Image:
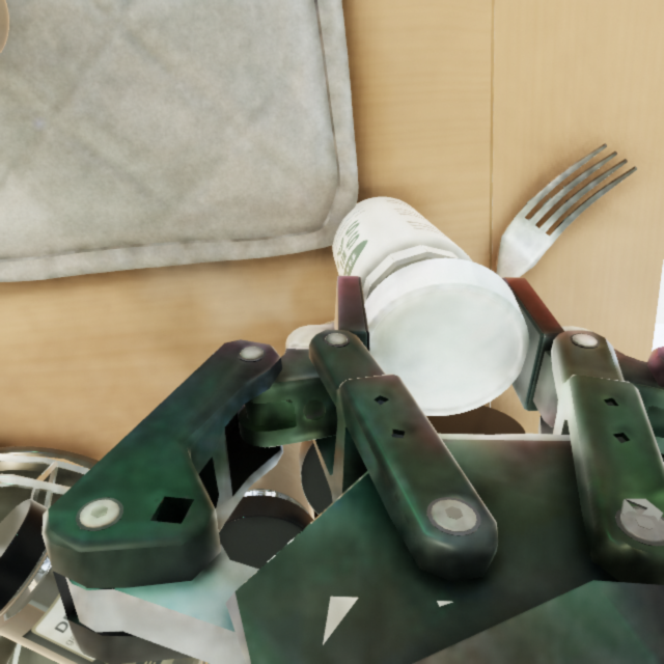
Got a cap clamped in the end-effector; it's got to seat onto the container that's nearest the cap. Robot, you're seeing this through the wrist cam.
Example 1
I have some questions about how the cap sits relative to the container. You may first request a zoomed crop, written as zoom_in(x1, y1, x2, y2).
zoom_in(280, 120, 580, 420)
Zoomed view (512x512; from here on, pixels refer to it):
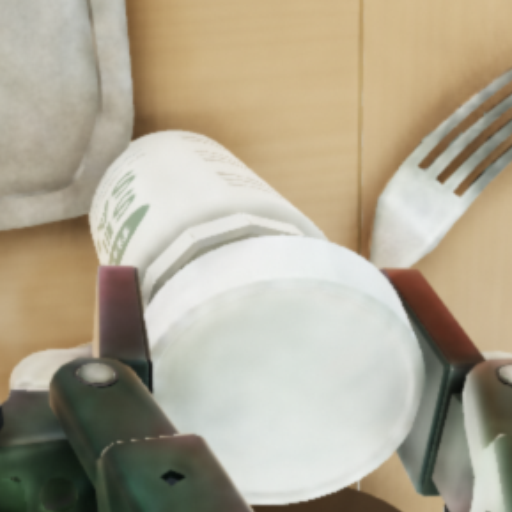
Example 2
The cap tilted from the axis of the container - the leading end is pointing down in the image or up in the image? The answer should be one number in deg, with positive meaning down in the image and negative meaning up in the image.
-14
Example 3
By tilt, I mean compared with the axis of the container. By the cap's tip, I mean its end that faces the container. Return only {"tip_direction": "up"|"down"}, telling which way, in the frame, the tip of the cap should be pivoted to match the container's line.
{"tip_direction": "down"}
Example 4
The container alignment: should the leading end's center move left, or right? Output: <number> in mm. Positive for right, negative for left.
0
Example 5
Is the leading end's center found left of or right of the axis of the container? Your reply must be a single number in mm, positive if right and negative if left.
0
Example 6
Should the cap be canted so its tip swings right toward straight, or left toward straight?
Left
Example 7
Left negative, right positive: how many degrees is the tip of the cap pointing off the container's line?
5°
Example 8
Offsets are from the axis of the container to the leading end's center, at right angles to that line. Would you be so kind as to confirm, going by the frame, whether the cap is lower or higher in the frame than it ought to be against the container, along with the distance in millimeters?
Higher, 1 mm
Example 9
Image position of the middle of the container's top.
(248, 330)
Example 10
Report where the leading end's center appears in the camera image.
(268, 353)
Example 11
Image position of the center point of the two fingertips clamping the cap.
(248, 314)
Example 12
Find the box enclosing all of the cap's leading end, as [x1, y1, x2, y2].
[133, 234, 406, 456]
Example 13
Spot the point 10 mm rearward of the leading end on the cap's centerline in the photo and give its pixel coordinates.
(278, 393)
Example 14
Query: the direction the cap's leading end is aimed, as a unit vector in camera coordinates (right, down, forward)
[0.01, -0.58, 0.81]
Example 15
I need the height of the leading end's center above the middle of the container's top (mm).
13 mm
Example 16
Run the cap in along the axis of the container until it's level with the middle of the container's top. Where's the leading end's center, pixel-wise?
(249, 325)
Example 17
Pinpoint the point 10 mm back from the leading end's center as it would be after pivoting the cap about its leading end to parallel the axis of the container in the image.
(286, 378)
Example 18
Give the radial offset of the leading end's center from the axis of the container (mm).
1 mm
